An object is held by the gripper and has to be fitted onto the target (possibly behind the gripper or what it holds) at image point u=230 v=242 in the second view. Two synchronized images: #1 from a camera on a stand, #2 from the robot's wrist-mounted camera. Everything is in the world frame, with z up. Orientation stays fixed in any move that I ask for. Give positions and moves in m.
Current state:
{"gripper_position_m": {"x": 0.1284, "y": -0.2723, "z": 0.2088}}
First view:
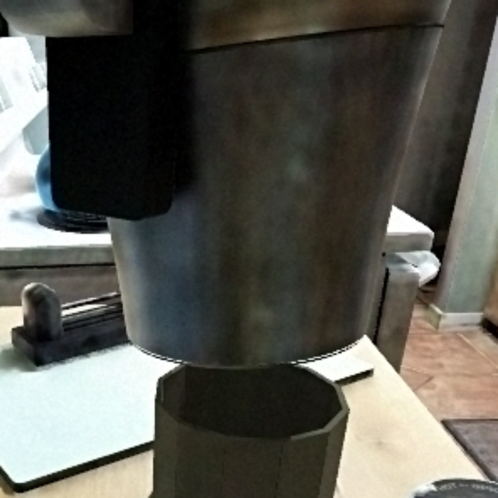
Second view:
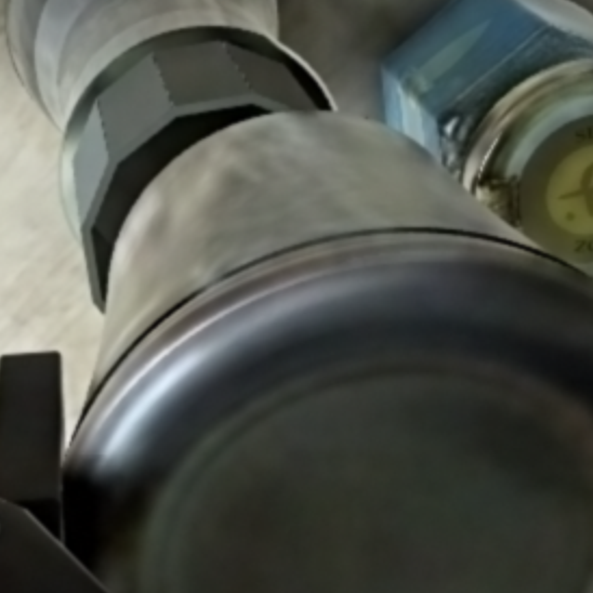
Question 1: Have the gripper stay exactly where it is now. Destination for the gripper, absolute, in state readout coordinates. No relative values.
{"x": 0.1284, "y": -0.2723, "z": 0.2088}
